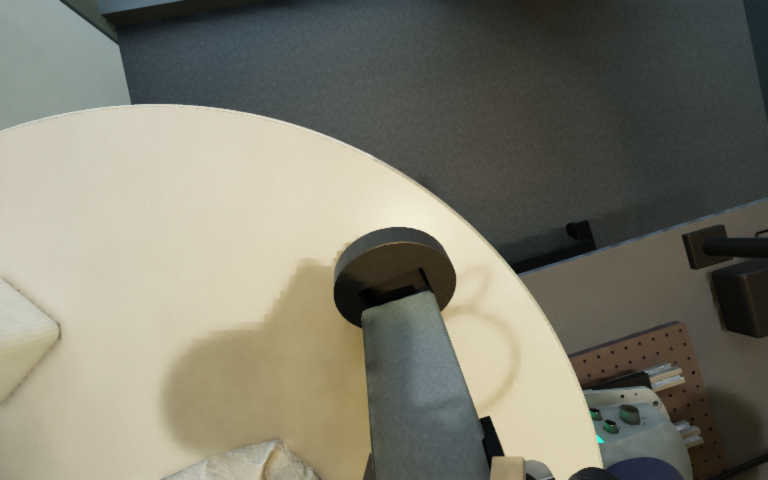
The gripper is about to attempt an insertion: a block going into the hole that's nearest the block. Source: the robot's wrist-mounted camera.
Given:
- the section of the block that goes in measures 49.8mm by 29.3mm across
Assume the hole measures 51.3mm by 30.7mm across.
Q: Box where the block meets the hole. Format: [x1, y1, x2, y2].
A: [280, 190, 570, 480]
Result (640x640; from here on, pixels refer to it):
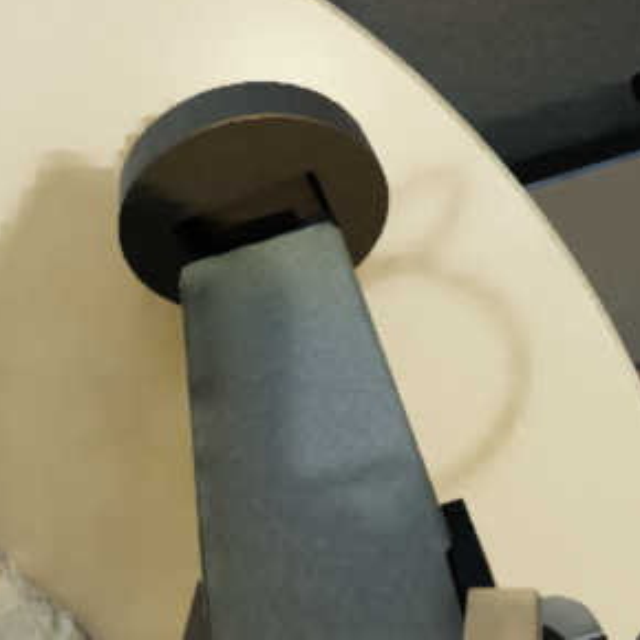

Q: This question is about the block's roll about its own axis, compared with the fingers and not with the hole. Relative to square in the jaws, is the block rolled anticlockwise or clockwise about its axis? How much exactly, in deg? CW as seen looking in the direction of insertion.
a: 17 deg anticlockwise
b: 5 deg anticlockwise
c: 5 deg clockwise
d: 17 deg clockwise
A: c

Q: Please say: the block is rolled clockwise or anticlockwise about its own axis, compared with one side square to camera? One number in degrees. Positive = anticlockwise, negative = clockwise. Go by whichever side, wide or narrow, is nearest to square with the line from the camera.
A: 7

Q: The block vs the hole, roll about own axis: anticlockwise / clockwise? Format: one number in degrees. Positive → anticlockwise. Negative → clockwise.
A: -6

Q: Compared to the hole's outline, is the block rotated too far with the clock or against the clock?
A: with

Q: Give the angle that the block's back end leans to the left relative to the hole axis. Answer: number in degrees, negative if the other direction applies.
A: 1

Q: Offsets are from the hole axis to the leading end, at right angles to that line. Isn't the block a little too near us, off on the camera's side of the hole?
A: Yes
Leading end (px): [268, 269]
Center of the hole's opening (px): [256, 227]
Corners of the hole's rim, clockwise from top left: [169, 226], [312, 168], [339, 227], [206, 279]
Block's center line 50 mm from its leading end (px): [301, 422]
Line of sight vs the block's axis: 49 deg
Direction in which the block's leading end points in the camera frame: [-0.12, -0.56, 0.82]
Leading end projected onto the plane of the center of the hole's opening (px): [256, 219]
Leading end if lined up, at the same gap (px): [268, 277]
